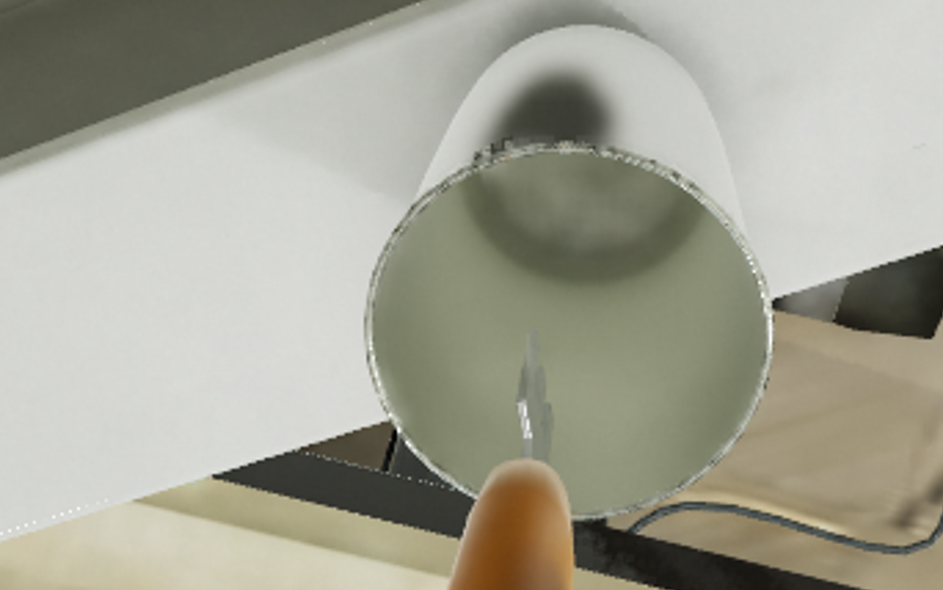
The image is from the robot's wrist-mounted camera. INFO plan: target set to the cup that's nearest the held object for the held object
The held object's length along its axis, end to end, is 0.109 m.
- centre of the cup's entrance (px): [567, 345]
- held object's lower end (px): [541, 374]
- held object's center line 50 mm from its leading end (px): [513, 549]
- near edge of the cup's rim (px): [589, 154]
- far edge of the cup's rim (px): [548, 513]
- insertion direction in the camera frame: [0.05, -0.52, 0.85]
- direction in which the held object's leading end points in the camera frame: [0.07, -0.51, 0.85]
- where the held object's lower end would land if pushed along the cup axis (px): [549, 314]

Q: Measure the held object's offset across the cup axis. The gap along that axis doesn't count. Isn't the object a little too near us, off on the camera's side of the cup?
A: Yes

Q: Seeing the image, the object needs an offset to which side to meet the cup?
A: The right

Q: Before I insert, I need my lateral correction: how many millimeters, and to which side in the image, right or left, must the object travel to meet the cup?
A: 3.5 mm, right

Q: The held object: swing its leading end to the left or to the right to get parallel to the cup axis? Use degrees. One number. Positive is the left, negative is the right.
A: 1
